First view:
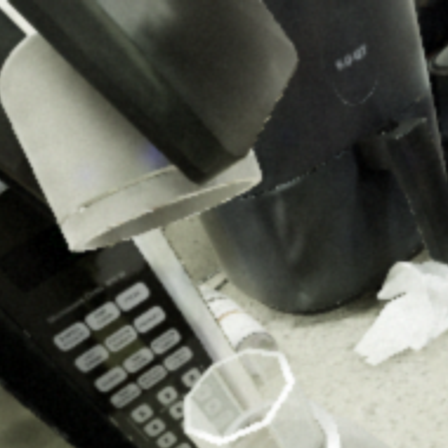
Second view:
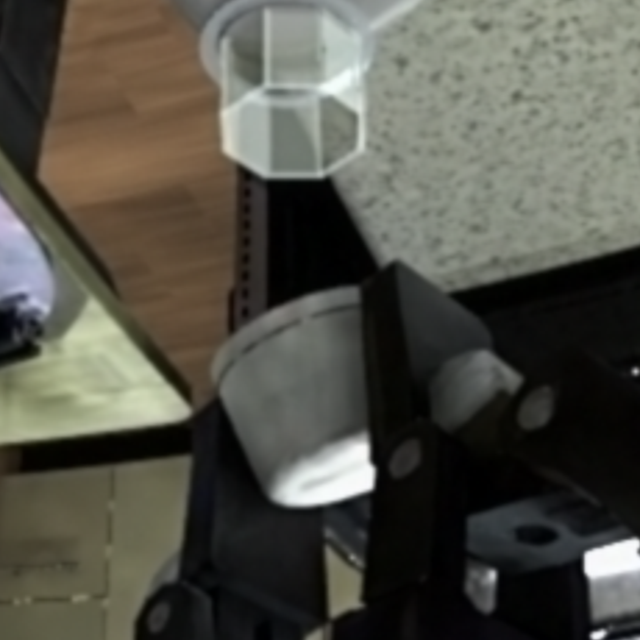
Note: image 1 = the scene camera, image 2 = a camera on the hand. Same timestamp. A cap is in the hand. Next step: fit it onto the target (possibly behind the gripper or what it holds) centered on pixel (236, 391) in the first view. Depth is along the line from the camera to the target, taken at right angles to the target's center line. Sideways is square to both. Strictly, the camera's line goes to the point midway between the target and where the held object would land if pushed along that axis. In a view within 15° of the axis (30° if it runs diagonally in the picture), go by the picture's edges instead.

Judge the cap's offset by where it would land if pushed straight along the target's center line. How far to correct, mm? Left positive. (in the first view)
6 mm
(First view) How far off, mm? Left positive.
-6 mm
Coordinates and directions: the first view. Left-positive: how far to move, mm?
6 mm
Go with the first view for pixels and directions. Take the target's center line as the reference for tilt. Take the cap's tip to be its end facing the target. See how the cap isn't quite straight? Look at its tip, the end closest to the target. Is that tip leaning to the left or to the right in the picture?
Left
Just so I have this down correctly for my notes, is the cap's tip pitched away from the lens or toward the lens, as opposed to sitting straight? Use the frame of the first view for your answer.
Toward
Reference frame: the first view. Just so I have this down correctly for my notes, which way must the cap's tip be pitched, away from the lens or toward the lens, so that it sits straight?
Away
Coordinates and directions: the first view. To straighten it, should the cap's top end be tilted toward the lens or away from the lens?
Toward the lens, 19 degrees.
